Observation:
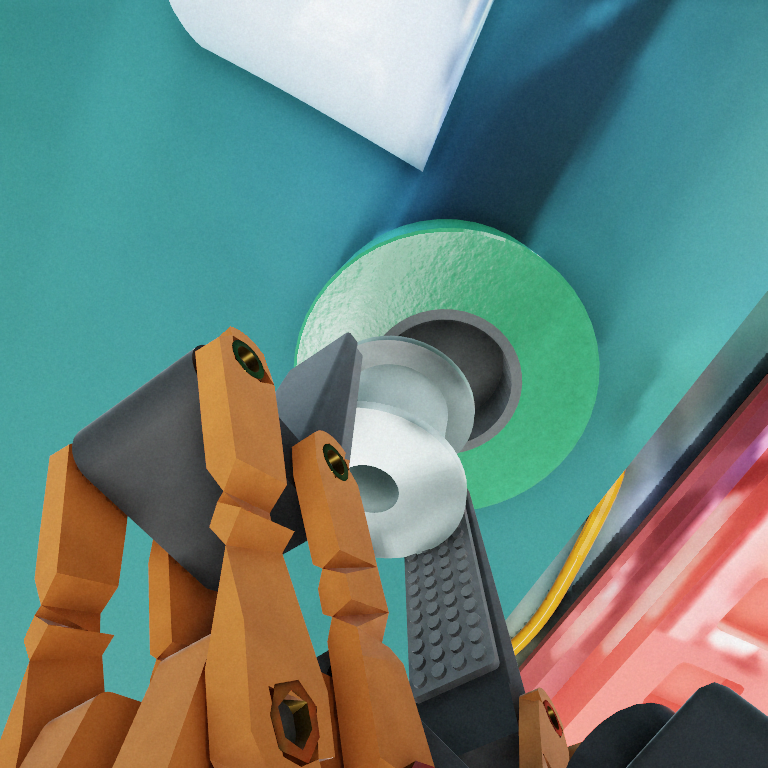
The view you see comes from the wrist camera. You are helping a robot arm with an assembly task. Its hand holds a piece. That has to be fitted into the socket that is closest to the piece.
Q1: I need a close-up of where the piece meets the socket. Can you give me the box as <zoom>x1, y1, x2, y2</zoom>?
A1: <zoom>200, 150, 610, 560</zoom>
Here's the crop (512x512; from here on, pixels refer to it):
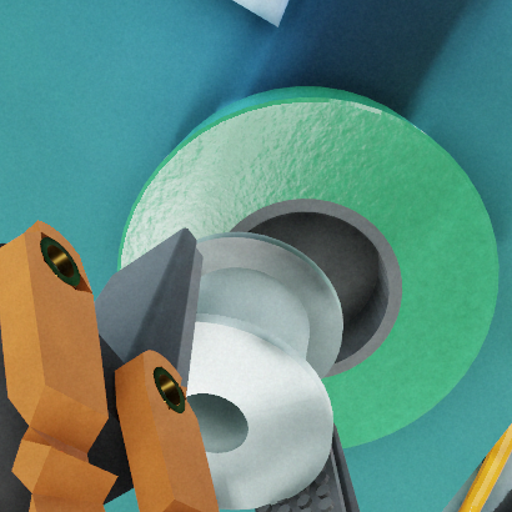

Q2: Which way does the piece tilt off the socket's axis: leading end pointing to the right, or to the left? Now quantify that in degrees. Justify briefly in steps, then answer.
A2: Leading end at x=244, y=320
30 mm back along its center line: x=219, y=394
If it were straight, that would be at x=236, y=377
The difference has a component of 16.4 px to the left
At about 4.63 px/mm, that's 16.4 / 4.63 = 3.5 mm
Its rear end leans asin(3.5 / 30) = 7° that way, so its leading end points to the right
Answer: 7° right

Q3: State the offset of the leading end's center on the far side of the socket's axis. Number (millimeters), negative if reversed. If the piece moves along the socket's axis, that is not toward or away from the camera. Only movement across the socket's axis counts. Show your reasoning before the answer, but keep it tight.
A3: Leading end at x=244, y=320, socket at x=302, y=294
Gap along the axis ≈ 32.2 mm
Pushed straight in, it lands at x=250, y=276
Its miss has a component of 15.6 px nearer to the camera
Scale that way ≈ 3.09 px/mm
Offset = 15.6 / 3.09 = 5.0 mm
Answer: -5.0

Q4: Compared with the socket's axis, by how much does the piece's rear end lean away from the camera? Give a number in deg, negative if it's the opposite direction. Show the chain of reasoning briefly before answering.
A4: Leading end at x=244, y=320
30 mm back along its center line: x=219, y=394
If it were straight, that would be at x=236, y=377
The difference has a component of 19.0 px further from the camera
At about 4.06 px/mm, that's 19.0 / 4.06 = 4.7 mm
Its rear end leans asin(4.7 / 30) = 9° that way, so its leading end points nearer to the camera
Answer: +9

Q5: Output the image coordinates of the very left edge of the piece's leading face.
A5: x=151, y=310

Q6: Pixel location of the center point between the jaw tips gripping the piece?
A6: x=228, y=352

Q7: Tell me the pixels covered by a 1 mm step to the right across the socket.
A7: 3.3

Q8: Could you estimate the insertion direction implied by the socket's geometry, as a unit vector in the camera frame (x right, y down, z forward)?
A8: [0.08, -0.37, 0.93]

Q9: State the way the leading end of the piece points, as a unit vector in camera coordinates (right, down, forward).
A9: [0.20, -0.50, 0.84]
